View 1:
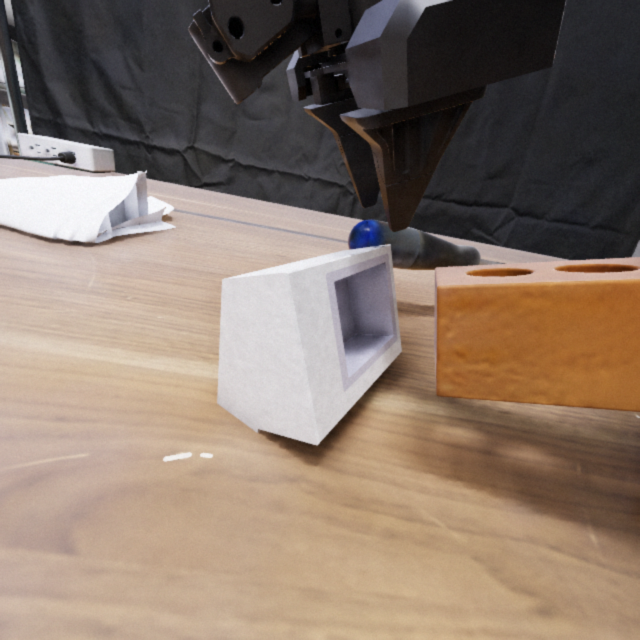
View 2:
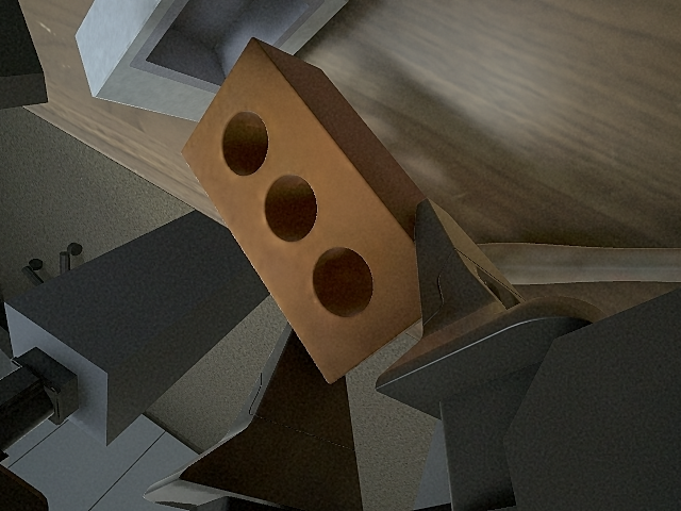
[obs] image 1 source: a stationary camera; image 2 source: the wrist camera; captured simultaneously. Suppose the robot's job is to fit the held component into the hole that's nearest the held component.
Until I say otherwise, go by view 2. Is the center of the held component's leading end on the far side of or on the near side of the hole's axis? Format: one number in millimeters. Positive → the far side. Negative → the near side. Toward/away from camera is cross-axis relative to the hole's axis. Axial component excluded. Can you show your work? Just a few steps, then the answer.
View 2: leading end at (251, 109), hole at (228, 33)
View 1: leading end at (435, 322), hole at (369, 313)
Let g be the gap along the axis, d the offset away from view 2's camera, and s the offset to the right in view 2
s ≈ -1.5 mm
In view 2 it looks 25.6 mm out along the axis: 0.75 g + 0.66 d = 25.6
In view 1 it looks 25.7 mm out along the axis: 0.9 g - 0.17 d + 0.39 s = 25.7
Solving: g = 30.1 mm, d = 4.6 mm
Final answer: +4.6
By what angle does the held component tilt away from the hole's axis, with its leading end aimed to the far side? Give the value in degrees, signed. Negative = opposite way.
+6
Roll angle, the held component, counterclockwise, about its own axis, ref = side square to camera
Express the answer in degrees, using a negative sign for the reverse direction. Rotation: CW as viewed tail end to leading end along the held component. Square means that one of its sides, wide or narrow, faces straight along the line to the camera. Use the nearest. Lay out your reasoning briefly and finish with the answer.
Across its leading end, its midline runs from (219, 157) to (290, 53)
Square to the camera, that would run from (199, 149) to (305, 69)
So it's rolled about 27° counterclockwise
Final answer: +27
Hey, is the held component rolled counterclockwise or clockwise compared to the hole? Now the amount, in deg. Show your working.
Across its leading end, its midline runs from (219, 157) to (290, 53)
Matched to the hole, that would run from (220, 157) to (289, 52)
So it's rolled about 1° clockwise
Final answer: 1° clockwise
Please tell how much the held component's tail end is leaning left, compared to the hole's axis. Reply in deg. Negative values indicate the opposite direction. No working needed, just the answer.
-14
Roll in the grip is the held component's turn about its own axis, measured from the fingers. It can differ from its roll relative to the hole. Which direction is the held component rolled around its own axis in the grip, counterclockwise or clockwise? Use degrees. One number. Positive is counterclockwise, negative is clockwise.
-5
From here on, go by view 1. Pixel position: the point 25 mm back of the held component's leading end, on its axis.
(507, 323)
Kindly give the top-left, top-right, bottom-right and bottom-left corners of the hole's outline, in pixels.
(334, 281), (385, 262), (393, 336), (348, 378)
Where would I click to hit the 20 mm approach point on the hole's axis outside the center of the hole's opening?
(412, 313)
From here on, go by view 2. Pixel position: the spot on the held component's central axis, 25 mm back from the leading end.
(287, 157)
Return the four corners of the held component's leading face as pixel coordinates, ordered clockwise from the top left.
(251, 34), (321, 68), (252, 161), (178, 152)
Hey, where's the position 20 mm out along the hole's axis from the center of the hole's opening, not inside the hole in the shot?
(244, 77)
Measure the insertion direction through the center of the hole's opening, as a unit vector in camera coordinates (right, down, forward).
[-0.35, -0.92, 0.18]
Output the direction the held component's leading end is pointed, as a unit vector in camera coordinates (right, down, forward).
[-0.56, -0.79, 0.25]
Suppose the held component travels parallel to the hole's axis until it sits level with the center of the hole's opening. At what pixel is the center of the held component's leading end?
(227, 43)
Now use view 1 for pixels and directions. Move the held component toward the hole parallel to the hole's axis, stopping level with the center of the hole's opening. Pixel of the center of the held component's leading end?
(366, 322)
